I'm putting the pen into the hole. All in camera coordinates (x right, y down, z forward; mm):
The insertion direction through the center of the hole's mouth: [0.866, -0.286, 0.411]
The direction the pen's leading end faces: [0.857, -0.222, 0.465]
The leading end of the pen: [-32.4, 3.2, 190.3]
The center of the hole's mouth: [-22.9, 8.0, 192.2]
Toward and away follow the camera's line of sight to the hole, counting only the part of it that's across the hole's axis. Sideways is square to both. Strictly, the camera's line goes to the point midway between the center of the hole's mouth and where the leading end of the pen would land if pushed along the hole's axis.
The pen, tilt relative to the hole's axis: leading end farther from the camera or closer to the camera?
Farther
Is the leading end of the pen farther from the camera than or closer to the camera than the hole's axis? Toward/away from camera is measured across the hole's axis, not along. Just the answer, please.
Farther
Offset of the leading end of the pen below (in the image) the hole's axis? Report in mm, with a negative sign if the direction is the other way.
-8
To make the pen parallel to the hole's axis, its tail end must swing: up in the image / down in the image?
Down
